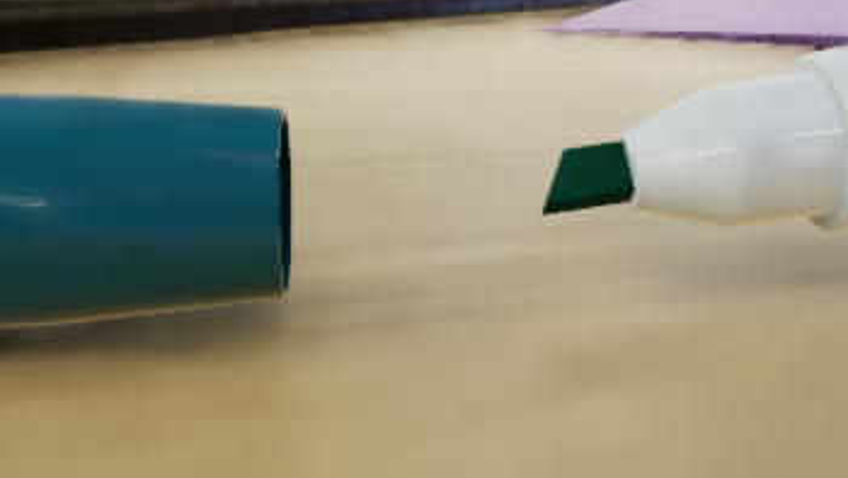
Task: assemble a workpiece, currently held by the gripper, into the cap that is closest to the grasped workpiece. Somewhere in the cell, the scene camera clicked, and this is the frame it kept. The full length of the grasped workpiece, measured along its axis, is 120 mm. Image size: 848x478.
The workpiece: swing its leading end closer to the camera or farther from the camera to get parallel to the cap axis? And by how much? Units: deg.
closer, 1 degree
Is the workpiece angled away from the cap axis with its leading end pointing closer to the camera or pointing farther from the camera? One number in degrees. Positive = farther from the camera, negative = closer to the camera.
+1
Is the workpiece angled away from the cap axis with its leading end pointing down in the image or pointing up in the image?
down
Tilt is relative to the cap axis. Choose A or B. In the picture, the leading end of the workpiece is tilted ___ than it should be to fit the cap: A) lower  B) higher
A
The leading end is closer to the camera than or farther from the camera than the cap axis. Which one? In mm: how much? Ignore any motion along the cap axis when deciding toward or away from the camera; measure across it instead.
Can't tell exactly from this view: probably between 6 mm closer and 5 mm farther. A closer look or another angle would help.
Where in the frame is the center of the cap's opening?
[285, 202]
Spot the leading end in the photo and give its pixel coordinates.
[539, 195]
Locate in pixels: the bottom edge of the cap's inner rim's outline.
[286, 292]
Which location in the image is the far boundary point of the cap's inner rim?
[291, 202]
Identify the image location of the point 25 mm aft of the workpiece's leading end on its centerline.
[821, 152]
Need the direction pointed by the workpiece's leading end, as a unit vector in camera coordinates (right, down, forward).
[-0.96, 0.13, -0.24]
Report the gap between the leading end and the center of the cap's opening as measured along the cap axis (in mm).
19 mm
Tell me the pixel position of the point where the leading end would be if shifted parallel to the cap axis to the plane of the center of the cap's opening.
[289, 201]
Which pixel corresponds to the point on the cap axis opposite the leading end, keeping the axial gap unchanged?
[547, 195]
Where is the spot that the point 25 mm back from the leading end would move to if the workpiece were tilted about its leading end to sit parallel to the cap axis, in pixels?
[823, 187]
